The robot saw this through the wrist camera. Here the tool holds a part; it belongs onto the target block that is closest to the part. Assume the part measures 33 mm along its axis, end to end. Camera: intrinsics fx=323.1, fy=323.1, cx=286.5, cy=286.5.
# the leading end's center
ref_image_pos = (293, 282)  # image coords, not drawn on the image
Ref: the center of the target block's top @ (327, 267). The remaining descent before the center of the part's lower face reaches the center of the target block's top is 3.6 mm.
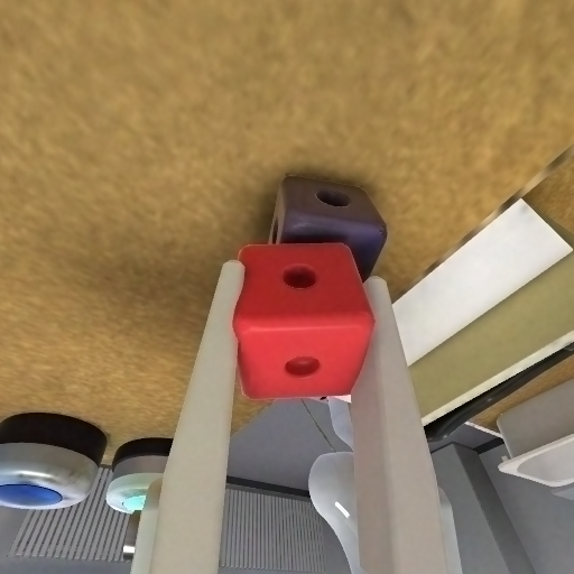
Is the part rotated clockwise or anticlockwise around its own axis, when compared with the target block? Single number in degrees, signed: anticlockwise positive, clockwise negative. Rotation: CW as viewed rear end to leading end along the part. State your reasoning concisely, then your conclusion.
Across its leading end, its midline runs from (243, 283) to (341, 281)
Matched to the target block, that would run from (243, 276) to (339, 287)
So it's rolled about 11° anticlockwise
=> 11
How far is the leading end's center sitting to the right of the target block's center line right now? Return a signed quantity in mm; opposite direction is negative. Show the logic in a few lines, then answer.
Leading end at (293, 282), target block at (327, 267)
Gap along the axis ≈ 3.6 mm
Pushed straight on, it lands at (292, 275)
Its miss has a component of 35.6 px to the left
Scale that way ≈ 2.98 px/mm
Offset = 35.6 / 2.98 = 11.9 mm
=> -11.9
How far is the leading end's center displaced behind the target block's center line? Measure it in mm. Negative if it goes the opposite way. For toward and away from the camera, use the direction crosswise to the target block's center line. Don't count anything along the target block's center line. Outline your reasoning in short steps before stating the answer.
Leading end at (293, 282), target block at (327, 267)
Gap along the axis ≈ 3.6 mm
Pushed straight on, it lands at (292, 275)
Its miss has a component of 1.6 px away from the viewer
Scale that way ≈ 2.32 px/mm
Offset = 1.6 / 2.32 = 0.7 mm
=> 0.7
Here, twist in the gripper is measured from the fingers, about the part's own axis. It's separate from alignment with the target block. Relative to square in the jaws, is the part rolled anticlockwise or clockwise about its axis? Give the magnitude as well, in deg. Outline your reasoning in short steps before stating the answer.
Across its leading end, its midline runs from (243, 283) to (341, 281)
Square in the fingers, that would run from (243, 277) to (340, 287)
So it's rolled about 9° anticlockwise
=> Anticlockwise, 9°
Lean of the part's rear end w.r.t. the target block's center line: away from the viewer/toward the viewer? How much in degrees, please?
Away, 1°
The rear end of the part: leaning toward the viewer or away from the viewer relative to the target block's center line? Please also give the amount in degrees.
Away, 1°
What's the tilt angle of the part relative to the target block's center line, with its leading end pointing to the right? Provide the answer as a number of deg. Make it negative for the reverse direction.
0
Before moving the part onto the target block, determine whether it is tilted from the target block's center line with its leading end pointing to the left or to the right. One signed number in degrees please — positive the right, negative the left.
0
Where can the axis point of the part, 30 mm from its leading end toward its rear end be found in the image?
(301, 357)
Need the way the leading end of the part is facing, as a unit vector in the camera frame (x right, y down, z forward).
[-0.06, -0.66, 0.75]
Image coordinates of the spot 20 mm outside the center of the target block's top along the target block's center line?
(337, 309)
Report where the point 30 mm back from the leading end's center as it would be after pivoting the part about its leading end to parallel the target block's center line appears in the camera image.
(301, 355)
